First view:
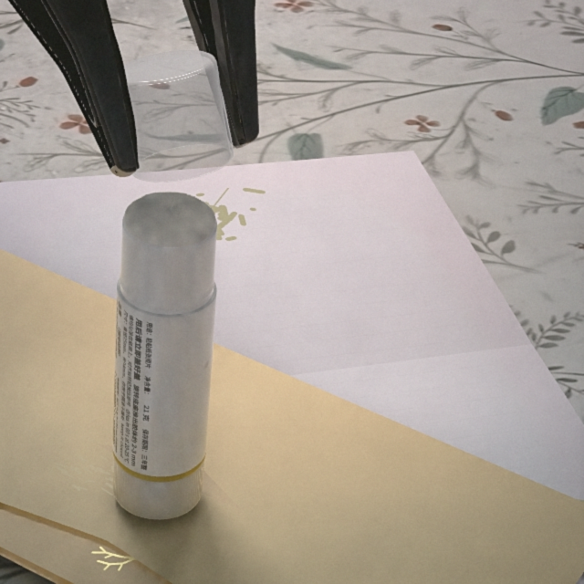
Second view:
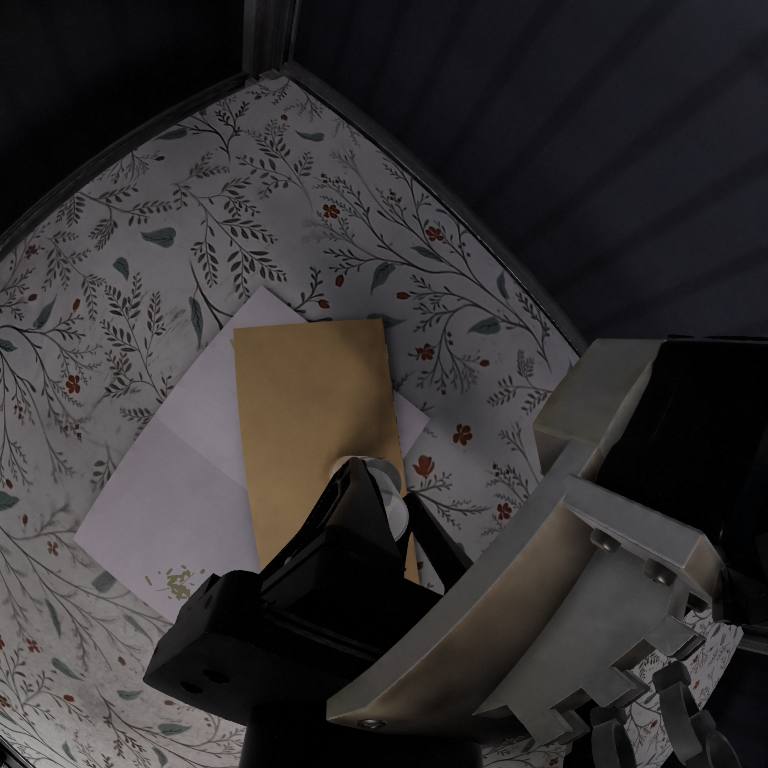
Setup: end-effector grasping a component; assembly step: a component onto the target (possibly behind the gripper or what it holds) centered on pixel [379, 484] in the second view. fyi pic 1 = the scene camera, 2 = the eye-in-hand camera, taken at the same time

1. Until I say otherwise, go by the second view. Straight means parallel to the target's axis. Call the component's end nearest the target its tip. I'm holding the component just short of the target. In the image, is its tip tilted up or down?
Up
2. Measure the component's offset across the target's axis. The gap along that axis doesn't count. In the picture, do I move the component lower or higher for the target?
Move it higher in the picture.
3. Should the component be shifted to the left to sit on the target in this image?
No
